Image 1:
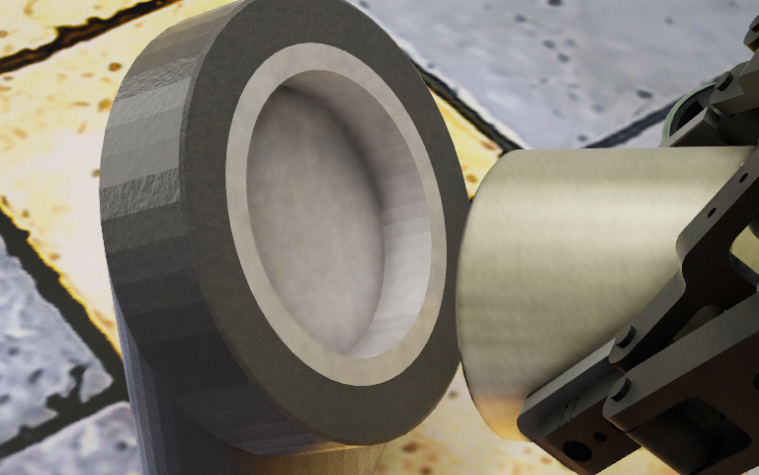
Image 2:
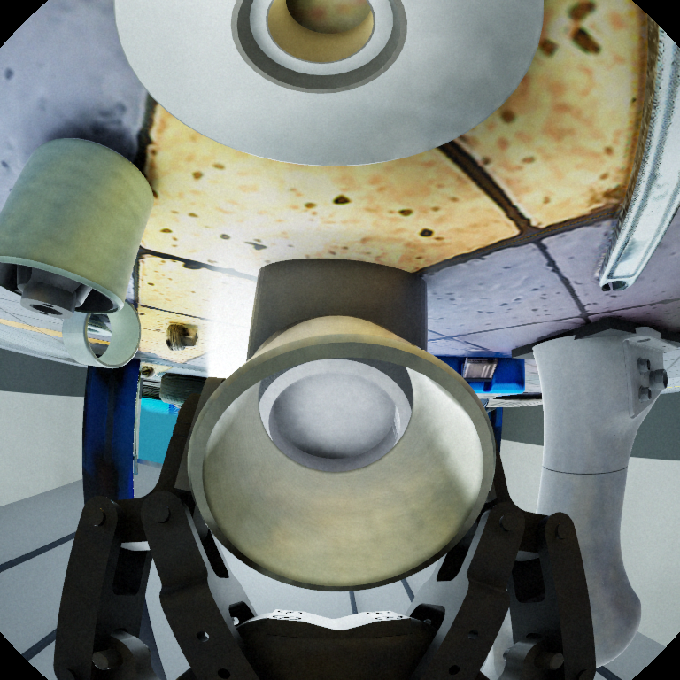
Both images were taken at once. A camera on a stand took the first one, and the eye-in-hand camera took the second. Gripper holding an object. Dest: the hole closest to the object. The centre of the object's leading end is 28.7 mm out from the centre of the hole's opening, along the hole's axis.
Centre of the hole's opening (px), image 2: x=334, y=430
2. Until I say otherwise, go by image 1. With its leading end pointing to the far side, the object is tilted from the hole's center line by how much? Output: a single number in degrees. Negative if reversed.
-7
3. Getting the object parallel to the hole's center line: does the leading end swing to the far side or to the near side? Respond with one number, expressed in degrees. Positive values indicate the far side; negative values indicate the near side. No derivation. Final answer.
7
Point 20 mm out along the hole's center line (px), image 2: x=333, y=455
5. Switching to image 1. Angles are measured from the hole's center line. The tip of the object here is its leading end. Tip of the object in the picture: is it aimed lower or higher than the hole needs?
higher
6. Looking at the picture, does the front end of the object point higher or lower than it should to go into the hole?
higher
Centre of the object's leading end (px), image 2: x=336, y=404
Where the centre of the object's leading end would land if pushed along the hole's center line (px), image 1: x=419, y=312
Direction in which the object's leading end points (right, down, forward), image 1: [-0.88, -0.01, 0.48]
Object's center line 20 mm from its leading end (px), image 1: x=594, y=297
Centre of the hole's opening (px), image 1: x=344, y=212
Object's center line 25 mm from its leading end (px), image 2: x=338, y=431
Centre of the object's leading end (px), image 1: x=515, y=294
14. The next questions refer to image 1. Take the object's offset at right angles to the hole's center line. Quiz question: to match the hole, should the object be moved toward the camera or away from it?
Toward it
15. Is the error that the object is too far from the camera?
Yes
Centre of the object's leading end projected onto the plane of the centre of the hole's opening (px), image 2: x=336, y=371
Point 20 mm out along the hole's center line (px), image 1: x=411, y=196
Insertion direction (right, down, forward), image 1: [-0.79, 0.18, 0.59]
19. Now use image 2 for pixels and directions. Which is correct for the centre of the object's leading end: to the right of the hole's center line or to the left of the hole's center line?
Right
